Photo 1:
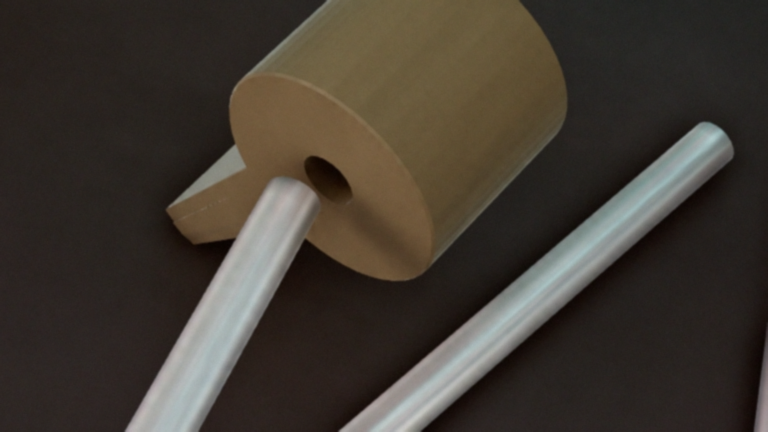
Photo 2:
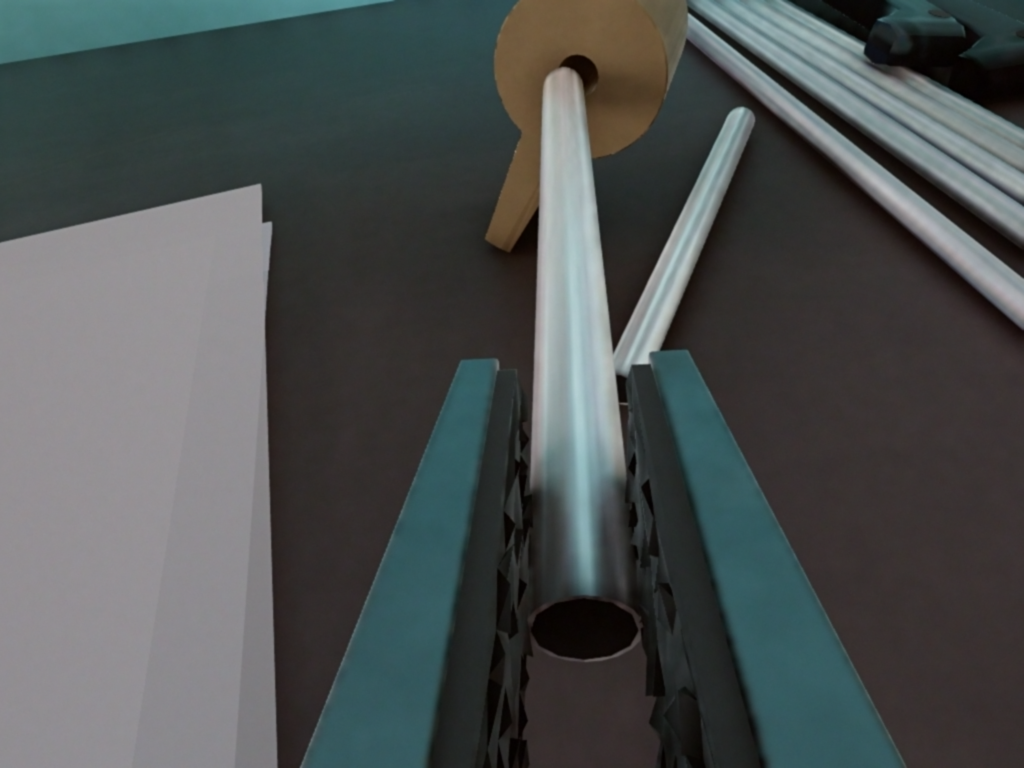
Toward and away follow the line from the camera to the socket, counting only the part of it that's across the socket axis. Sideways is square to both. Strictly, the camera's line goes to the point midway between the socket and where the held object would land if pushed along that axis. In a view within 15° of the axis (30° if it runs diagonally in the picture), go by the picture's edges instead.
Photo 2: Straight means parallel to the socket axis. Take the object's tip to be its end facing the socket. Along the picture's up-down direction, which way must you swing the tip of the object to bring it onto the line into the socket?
Upward

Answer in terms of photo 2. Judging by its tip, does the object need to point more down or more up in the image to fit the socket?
up

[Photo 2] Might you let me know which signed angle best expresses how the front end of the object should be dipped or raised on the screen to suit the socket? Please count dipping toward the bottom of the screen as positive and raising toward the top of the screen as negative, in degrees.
-6°

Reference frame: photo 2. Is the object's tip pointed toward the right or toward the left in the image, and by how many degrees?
Toward the left, 15°

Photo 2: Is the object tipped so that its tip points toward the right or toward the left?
Its tip points toward the left.

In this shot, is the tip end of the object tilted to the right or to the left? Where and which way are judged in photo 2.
It's tilted to the left.

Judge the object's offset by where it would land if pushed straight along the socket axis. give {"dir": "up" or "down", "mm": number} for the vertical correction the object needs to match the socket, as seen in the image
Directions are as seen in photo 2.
{"dir": "up", "mm": 1}

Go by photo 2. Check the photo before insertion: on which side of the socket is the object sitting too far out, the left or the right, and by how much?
The left, 3 mm

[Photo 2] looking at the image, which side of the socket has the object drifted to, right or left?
left

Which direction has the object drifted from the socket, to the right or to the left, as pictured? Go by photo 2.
It has drifted to the left.
